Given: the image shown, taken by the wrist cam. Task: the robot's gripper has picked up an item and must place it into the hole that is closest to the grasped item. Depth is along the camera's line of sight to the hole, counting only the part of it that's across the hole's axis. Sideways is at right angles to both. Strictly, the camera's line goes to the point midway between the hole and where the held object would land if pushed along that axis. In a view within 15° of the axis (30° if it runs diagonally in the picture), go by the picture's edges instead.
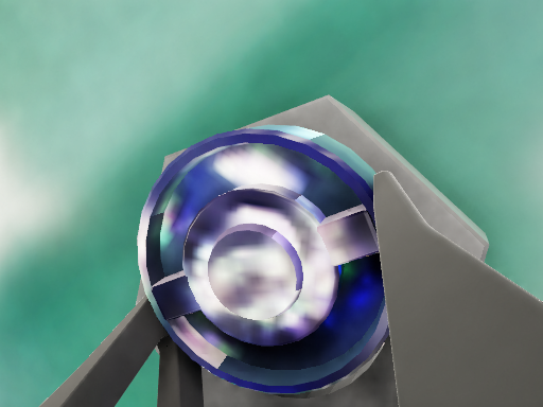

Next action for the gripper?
Tilt the item's tail end 11° toward the top of the picture, pivoting on its leading end. Shift the item 11 mm toward the bottom of the picture and 12 mm away from the viewer. Then slide it straight in.
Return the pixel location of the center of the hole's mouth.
(281, 288)
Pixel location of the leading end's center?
(280, 246)
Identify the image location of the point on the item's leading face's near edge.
(391, 194)
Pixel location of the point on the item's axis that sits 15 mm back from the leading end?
(262, 264)
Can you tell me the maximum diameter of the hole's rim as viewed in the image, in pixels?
224
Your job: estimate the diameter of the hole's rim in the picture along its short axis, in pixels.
200
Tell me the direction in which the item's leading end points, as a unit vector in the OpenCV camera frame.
[0.31, -0.21, 0.93]
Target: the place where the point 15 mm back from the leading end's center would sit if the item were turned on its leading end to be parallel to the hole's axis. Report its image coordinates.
(257, 253)
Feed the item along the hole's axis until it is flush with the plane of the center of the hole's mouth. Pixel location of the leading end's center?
(300, 239)
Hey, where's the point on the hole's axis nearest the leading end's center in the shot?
(259, 300)
